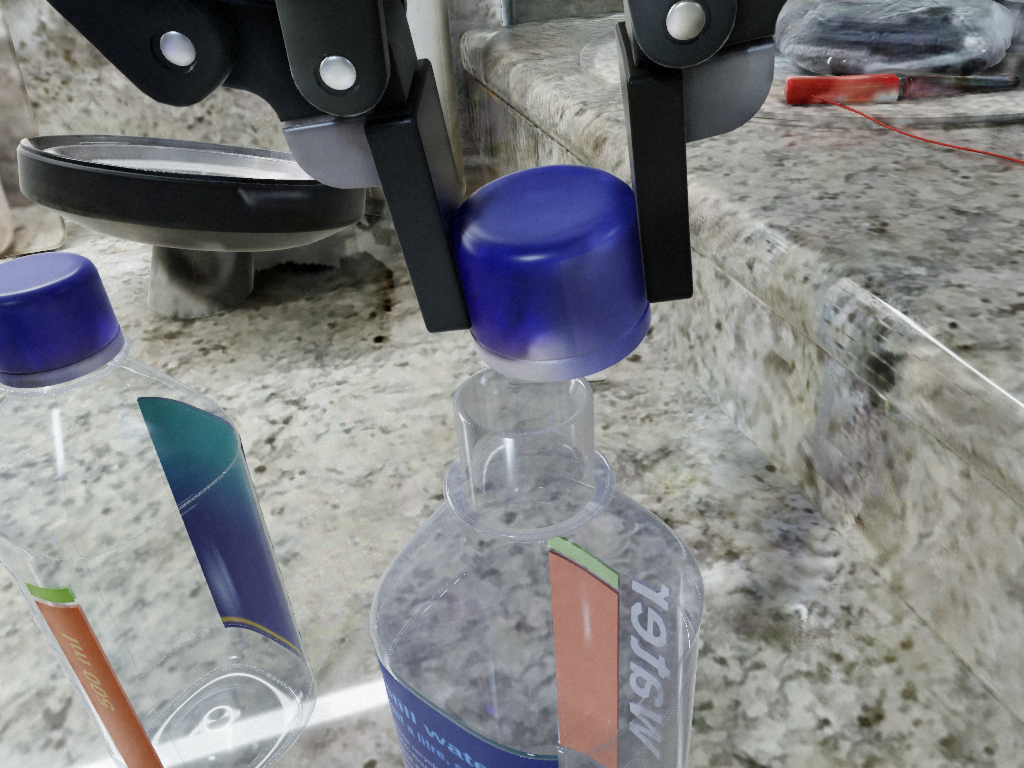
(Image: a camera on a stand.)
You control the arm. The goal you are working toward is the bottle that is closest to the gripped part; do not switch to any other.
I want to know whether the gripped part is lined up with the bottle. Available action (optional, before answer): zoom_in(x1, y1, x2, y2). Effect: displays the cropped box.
zoom_in(340, 120, 730, 510)
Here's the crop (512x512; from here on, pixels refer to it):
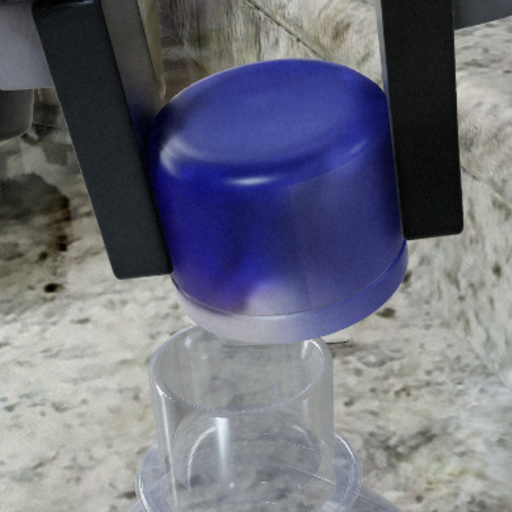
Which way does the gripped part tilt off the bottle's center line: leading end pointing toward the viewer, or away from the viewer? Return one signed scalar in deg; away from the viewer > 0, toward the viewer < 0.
8
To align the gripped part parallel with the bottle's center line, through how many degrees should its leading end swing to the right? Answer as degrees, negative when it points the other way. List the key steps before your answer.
Leading end at (289, 267)
20 mm back along its center line: (266, 134)
If it were straight, that would be at (283, 122)
The difference has a component of 18.3 px to the left
At about 8.37 px/mm, that's 18.3 / 8.37 = 2.2 mm
Its rear end leans asin(2.2 / 20) = 6° that way, so its leading end points to the right
Answer: -6
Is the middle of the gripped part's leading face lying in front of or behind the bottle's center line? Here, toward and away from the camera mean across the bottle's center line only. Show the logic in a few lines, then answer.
Leading end at (289, 267), bottle at (240, 363)
Gap along the axis ≈ 13.4 mm
Pushed straight on, it lands at (293, 352)
Its miss has a component of 7.6 px away from the viewer
Scale that way ≈ 4.04 px/mm
Offset = 7.6 / 4.04 = 1.9 mm
Answer: behind
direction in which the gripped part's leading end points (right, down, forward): [0.18, 0.74, 0.64]
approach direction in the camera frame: [0.07, 0.84, 0.54]
